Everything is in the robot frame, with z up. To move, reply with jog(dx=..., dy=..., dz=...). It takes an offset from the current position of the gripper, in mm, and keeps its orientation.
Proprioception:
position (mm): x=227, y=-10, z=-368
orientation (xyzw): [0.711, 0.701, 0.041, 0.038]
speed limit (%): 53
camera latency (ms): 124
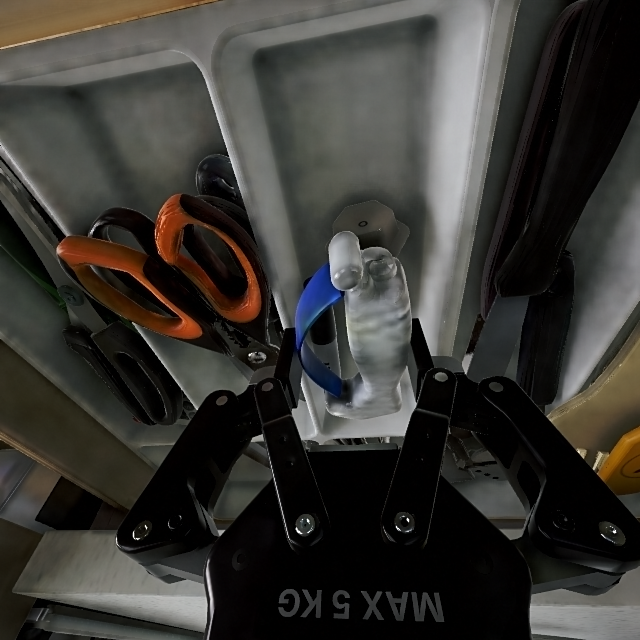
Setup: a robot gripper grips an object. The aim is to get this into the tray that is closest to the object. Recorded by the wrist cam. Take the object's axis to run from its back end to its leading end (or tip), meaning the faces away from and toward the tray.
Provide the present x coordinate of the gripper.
227 mm

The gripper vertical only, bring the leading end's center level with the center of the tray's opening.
jog(dx=0, dy=0, dz=-13)
